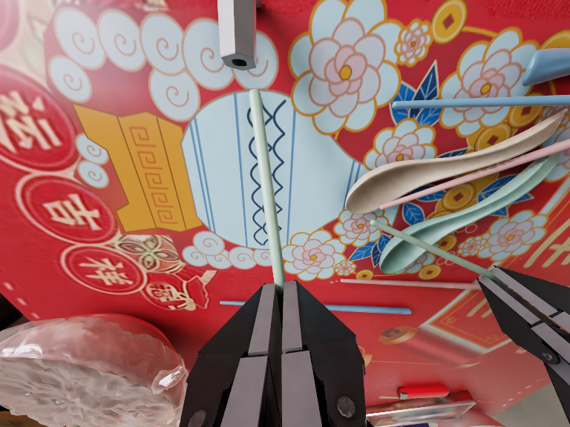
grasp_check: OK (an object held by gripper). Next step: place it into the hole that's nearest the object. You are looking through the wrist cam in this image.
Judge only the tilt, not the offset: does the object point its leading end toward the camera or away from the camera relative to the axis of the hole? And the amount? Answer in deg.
away, 20°
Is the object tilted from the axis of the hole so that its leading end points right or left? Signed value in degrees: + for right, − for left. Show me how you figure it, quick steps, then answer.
Leading end at (254, 90)
50 mm back along its center line: (267, 187)
If it were straight, that would be at (255, 187)
The difference has a component of 10.0 px right
At about 1.83 px/mm, that's 10.0 / 1.83 = 5.5 mm
Its rear end leans asin(5.5 / 50) = 6° that way, so its leading end points left
=> -6
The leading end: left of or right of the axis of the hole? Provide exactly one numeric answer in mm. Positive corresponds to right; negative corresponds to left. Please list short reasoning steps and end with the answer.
Leading end at (254, 90), hole at (239, 62)
Gap along the axis ≈ 11.5 mm
Pushed straight in, it lands at (254, 64)
Its miss has a component of 14.9 px right
Scale that way ≈ 2.09 px/mm
Offset = 14.9 / 2.09 = 7.1 mm
=> 7.1
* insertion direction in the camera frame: [0.04, -0.95, -0.30]
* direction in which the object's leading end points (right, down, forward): [-0.13, -0.99, 0.02]
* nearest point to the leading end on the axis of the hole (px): (240, 89)
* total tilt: 21°
